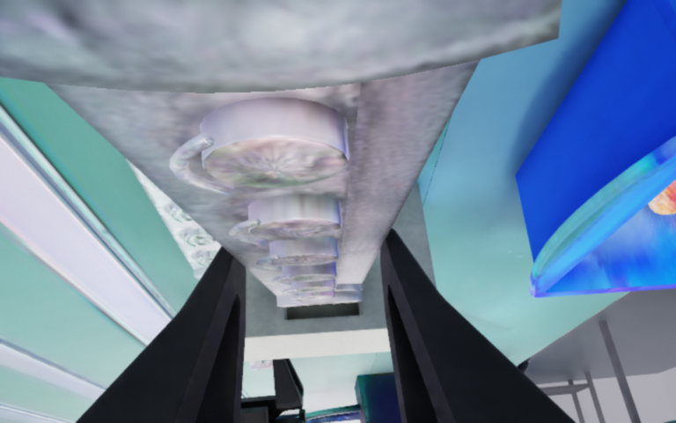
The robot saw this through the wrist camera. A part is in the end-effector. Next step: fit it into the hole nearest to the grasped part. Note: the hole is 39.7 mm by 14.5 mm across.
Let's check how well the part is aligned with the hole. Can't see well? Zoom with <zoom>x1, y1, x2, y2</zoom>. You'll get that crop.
<zoom>140, 50, 500, 410</zoom>
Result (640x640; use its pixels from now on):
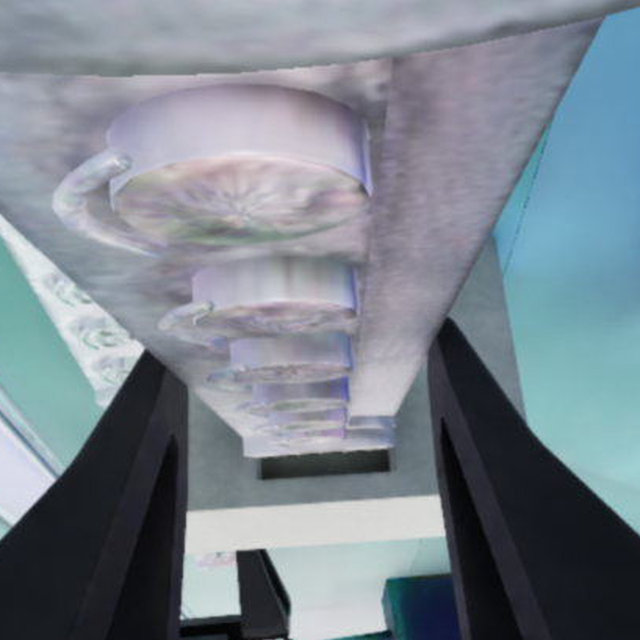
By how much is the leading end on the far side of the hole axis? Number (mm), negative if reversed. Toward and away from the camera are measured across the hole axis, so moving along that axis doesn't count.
0.2
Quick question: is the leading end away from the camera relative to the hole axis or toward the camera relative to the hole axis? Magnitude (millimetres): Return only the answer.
Away, 0.2 mm
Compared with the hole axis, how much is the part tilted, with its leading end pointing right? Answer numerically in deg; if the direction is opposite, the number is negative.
1
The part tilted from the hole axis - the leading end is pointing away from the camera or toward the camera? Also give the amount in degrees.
Away, 14°
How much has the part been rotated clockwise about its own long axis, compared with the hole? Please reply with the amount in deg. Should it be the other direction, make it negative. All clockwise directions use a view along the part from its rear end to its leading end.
0
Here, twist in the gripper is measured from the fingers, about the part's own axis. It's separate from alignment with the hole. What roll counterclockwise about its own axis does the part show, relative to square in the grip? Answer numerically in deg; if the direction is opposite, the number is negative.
0
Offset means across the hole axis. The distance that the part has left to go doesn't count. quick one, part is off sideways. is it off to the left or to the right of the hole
to the left
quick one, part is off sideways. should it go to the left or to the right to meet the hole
to the right
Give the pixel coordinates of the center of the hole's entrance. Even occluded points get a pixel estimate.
(325, 450)
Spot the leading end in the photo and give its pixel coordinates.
(319, 426)
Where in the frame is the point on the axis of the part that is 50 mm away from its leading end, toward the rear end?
(314, 402)
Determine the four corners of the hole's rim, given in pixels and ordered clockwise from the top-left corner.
(255, 430), (392, 422), (397, 471), (256, 480)
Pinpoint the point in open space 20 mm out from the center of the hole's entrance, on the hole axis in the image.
(325, 426)
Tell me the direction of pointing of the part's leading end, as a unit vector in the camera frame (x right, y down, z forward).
[-0.01, 0.25, 0.97]
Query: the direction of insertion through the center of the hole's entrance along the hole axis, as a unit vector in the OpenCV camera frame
[-0.02, 0.48, 0.88]
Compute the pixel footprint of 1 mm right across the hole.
3.5
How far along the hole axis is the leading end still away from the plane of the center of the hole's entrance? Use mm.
19.3 mm
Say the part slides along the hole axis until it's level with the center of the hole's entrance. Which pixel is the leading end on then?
(319, 450)
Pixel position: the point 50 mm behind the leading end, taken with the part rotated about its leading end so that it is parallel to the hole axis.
(316, 346)
